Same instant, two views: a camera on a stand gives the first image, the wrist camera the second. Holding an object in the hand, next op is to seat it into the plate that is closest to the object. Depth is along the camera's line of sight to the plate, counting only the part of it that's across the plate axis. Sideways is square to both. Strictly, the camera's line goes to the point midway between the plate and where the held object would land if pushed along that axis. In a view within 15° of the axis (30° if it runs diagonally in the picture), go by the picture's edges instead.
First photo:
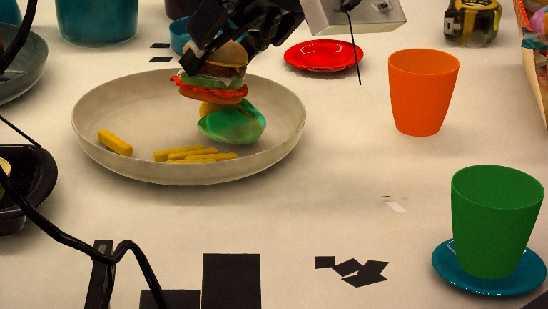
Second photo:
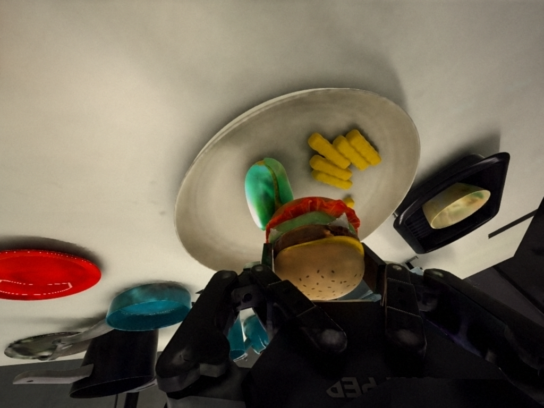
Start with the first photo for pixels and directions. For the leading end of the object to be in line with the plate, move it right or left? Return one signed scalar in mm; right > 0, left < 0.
-21
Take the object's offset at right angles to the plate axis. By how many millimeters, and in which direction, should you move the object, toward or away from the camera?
11 mm away from the camera
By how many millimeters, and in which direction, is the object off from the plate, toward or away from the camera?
11 mm toward the camera
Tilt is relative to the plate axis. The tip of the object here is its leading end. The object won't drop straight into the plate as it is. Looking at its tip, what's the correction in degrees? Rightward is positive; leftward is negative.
+8°
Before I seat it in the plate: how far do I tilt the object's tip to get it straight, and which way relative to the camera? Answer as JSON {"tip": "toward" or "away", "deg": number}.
{"tip": "away", "deg": 12}
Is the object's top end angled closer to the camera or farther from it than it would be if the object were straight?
It's angled farther from the camera.
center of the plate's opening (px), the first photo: [189, 110]
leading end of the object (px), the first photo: [210, 96]
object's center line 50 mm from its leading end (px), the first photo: [216, 49]
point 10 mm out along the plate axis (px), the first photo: [189, 102]
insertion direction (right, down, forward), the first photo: [-0.02, 0.90, 0.44]
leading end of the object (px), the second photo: [308, 221]
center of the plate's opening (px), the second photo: [304, 219]
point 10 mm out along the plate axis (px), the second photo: [307, 226]
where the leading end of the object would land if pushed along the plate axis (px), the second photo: [300, 205]
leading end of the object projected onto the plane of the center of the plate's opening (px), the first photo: [210, 115]
